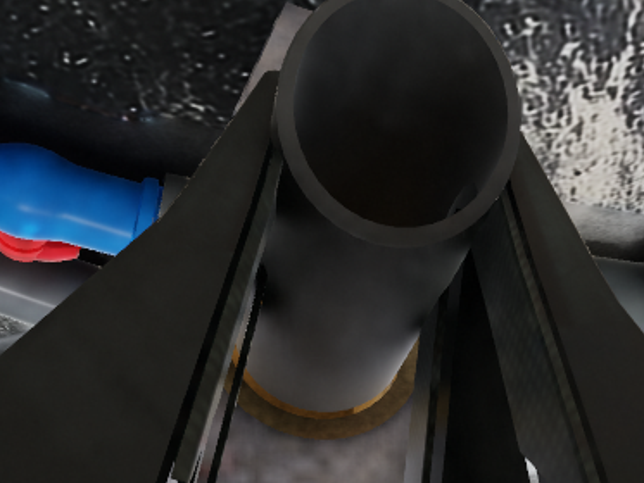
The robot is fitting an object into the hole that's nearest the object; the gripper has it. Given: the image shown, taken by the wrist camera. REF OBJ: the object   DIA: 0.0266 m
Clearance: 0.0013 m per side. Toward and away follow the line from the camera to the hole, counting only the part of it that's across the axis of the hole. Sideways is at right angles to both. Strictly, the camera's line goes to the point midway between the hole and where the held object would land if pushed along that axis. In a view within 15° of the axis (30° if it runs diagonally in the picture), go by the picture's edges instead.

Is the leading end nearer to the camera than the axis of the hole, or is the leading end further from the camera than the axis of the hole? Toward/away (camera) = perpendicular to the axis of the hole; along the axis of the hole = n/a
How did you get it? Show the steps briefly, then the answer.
Leading end at (320, 333), hole at (316, 334)
Gap along the axis ≈ 3.9 mm
Pushed straight in, it lands at (314, 343)
Its miss has a component of 9.4 px nearer to the camera
Scale that way ≈ 5.41 px/mm
Offset = 9.4 / 5.41 = 1.7 mm
So: Nearer
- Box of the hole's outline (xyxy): [225, 257, 403, 418]
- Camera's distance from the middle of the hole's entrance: 13.1 cm
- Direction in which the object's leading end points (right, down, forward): [-0.19, 0.73, 0.66]
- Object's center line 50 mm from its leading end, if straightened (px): (425, 135)
